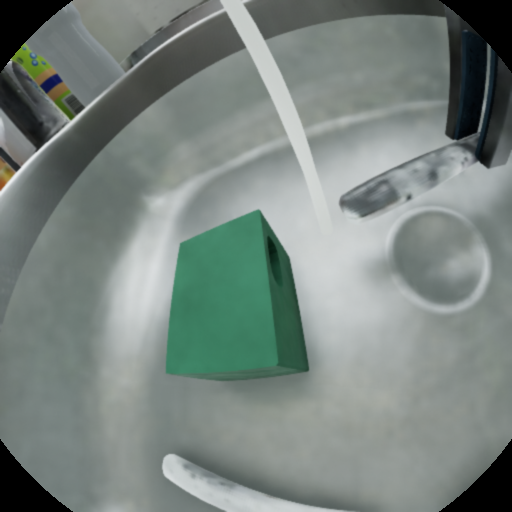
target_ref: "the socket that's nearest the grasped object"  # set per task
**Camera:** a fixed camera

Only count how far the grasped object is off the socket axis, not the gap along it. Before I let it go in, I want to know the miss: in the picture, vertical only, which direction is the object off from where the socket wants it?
Up
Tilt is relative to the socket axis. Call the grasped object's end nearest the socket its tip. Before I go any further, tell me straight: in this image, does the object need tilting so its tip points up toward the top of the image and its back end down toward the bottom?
Yes
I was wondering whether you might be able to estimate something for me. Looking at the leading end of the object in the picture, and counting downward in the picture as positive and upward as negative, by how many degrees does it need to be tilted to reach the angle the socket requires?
-7°
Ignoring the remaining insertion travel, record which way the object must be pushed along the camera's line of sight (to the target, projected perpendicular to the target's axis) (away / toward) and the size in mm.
Toward, 7.6 mm
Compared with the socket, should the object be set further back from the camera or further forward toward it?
Further forward
